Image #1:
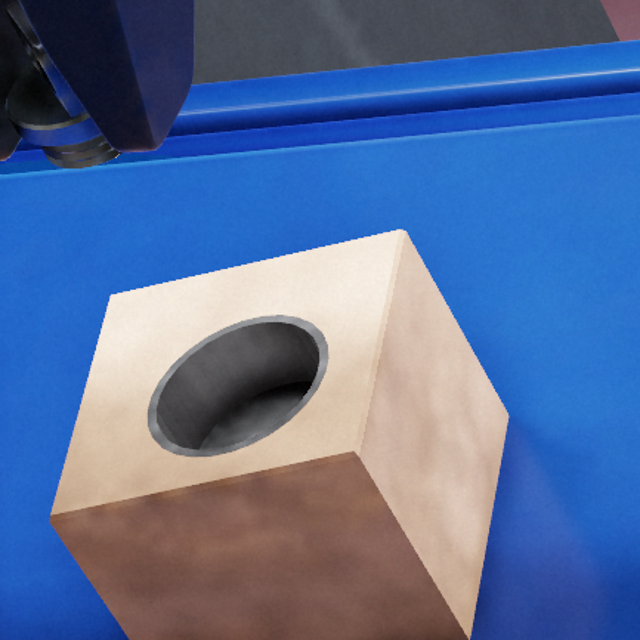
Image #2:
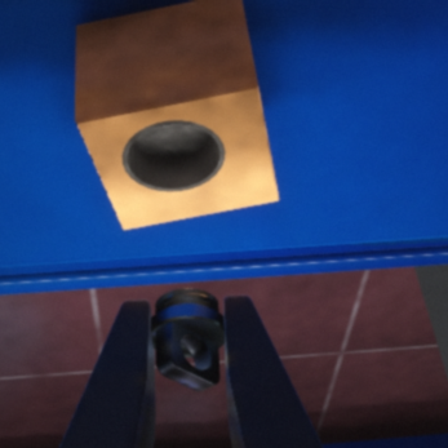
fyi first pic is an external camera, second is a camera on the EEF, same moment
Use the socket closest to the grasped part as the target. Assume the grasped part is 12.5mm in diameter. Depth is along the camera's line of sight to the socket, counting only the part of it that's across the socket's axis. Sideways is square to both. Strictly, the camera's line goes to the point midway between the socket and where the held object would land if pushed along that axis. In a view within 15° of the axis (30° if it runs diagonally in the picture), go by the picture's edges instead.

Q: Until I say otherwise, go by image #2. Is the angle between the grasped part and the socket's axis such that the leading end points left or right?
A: Right
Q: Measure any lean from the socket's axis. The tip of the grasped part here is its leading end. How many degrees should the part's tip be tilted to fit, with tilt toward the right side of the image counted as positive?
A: -3°
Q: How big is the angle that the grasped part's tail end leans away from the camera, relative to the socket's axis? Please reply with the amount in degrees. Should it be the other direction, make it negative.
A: 0
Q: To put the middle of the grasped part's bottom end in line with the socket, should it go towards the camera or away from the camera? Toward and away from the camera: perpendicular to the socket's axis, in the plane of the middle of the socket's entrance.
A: Towards
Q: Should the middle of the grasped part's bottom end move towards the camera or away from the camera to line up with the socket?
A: Towards
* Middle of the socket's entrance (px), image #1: (237, 385)
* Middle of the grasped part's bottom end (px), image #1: (98, 133)
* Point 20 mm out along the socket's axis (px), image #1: (143, 232)
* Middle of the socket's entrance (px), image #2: (174, 157)
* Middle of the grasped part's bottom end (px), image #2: (187, 304)
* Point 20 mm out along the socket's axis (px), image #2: (182, 245)
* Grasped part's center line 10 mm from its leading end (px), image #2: (188, 359)
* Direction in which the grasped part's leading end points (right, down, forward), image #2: [-0.05, -0.79, 0.61]
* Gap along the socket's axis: 3.06 cm
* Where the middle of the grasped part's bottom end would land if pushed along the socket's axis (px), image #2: (174, 165)
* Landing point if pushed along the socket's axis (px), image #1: (244, 370)
